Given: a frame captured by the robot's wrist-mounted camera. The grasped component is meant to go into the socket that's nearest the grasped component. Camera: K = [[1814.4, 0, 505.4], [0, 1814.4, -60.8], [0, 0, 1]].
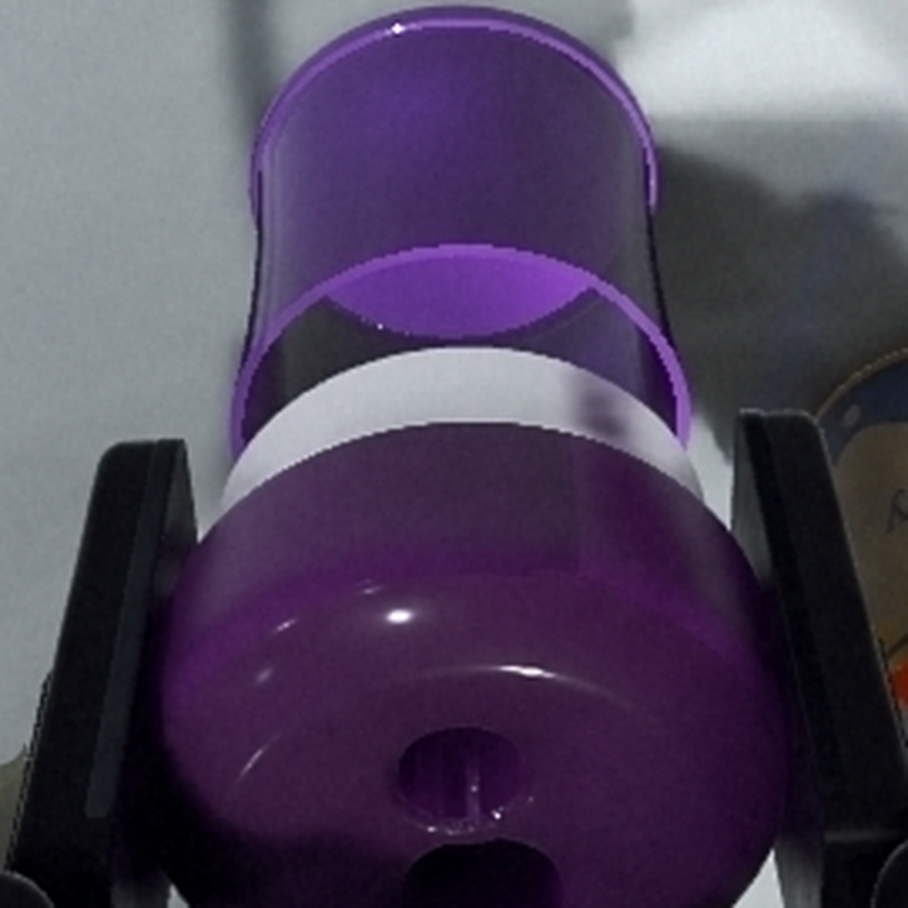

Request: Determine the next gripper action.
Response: Move the grasped component 9 mm away from the camera. Then guide it straight in.
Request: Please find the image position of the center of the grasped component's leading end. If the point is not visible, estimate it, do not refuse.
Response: (463, 545)
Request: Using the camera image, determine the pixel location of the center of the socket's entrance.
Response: (461, 433)
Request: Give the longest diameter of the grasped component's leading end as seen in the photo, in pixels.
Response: 493 px
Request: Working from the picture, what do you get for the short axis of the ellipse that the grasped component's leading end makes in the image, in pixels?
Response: 374 px
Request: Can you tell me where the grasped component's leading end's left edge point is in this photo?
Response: (215, 554)
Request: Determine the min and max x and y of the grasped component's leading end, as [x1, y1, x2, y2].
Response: [214, 346, 706, 723]
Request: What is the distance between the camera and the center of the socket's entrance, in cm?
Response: 17.8 cm
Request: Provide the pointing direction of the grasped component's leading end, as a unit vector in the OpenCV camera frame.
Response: [-0.04, -0.43, 0.90]
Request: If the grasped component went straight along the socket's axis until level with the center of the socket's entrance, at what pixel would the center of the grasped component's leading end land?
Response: (458, 358)
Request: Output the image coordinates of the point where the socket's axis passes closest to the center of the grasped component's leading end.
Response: (465, 625)
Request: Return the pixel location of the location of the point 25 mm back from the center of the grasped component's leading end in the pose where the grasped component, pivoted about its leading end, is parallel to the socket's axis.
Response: (469, 817)
